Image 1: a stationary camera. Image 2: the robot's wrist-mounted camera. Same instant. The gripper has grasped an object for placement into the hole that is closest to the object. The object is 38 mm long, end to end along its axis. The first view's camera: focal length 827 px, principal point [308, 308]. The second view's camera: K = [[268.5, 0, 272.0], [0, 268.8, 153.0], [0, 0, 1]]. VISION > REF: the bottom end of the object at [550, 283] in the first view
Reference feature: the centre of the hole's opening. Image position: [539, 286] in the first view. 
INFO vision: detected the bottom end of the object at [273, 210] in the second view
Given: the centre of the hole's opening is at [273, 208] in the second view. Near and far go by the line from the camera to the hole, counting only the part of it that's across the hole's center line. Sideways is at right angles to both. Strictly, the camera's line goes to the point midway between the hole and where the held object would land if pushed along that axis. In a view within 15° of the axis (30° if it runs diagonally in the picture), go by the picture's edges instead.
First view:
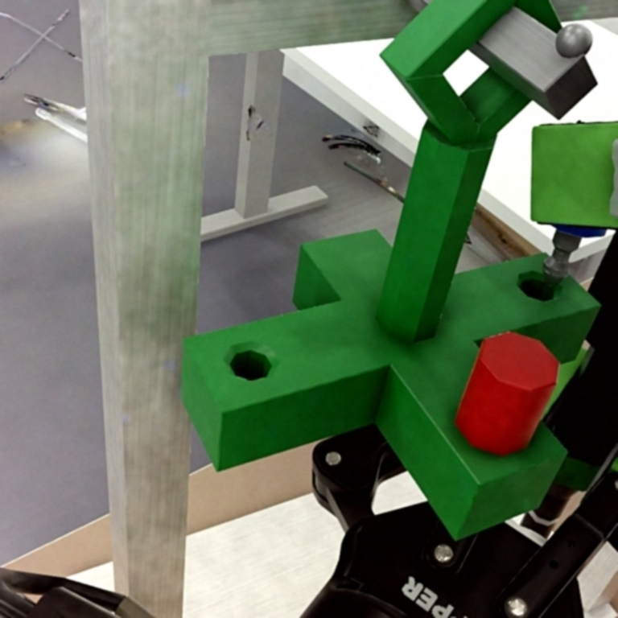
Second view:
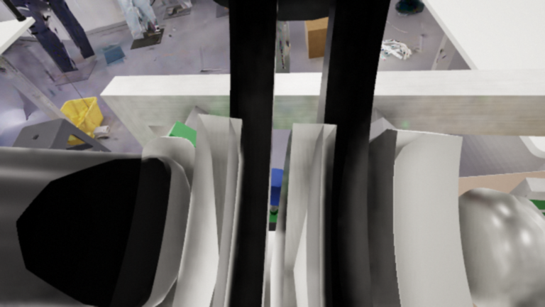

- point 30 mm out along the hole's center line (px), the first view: [577, 192]
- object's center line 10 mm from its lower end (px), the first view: [563, 249]
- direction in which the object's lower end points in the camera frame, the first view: [-0.19, 0.86, 0.47]
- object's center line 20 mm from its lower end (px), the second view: [274, 193]
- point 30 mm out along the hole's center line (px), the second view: [267, 188]
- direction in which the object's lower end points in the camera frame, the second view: [-0.04, 0.72, 0.70]
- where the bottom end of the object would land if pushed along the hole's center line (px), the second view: [273, 211]
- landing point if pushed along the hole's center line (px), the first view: [547, 291]

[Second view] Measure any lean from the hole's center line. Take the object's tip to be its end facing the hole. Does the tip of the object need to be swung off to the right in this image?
Yes.

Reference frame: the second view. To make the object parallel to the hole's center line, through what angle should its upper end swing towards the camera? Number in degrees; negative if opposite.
4.9

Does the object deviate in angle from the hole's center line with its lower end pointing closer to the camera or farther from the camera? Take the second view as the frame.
closer

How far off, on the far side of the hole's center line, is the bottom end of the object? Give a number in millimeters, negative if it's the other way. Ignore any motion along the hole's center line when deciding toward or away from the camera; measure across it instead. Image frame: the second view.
-3
